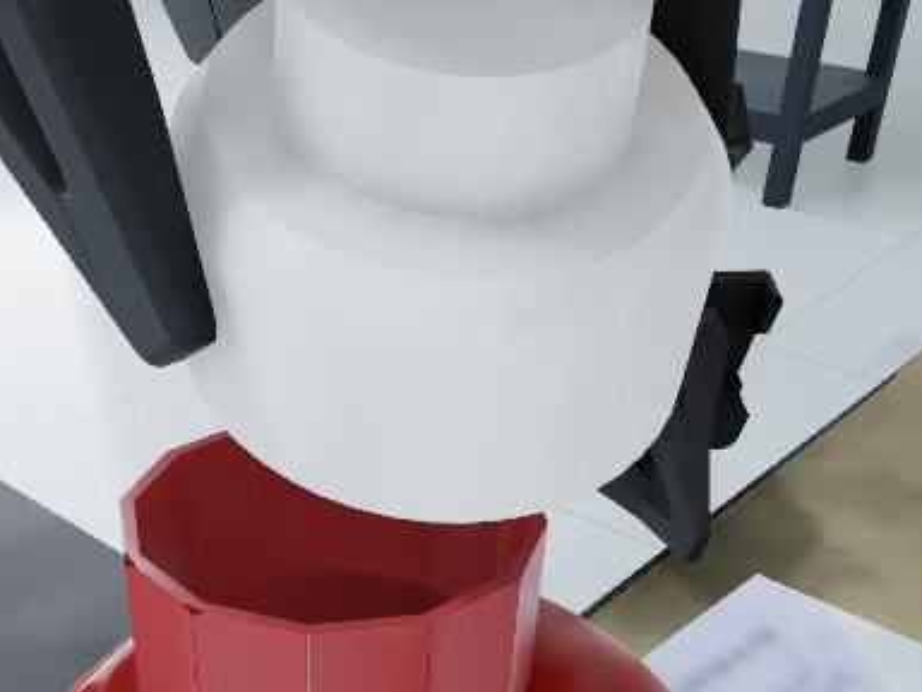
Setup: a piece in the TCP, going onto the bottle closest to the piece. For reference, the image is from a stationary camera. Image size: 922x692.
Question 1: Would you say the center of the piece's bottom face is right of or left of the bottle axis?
right
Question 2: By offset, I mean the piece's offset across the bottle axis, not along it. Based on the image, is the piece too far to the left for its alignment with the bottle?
No
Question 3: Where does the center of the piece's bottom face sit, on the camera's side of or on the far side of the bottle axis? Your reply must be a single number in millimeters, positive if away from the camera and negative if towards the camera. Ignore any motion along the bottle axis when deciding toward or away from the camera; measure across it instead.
5.8
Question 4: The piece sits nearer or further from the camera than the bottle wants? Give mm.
Further, 5.8 mm.
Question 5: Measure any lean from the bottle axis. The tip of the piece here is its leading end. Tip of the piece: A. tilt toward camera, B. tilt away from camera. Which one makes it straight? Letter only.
A
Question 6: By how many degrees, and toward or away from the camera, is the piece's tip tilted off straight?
19.7 degrees, away from the camera.
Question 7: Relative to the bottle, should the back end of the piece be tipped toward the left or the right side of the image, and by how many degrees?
Toward the left side, 2.0 degrees
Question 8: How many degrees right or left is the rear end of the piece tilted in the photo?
2.0° right.
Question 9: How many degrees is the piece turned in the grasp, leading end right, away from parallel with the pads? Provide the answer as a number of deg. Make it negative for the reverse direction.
-0.1
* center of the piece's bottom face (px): x=428, y=323
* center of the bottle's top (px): x=330, y=508
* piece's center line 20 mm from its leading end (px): x=449, y=128
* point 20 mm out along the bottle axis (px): x=329, y=307
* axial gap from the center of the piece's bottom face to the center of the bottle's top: 16.2 mm
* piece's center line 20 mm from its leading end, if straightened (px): x=438, y=88
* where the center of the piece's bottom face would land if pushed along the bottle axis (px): x=421, y=480
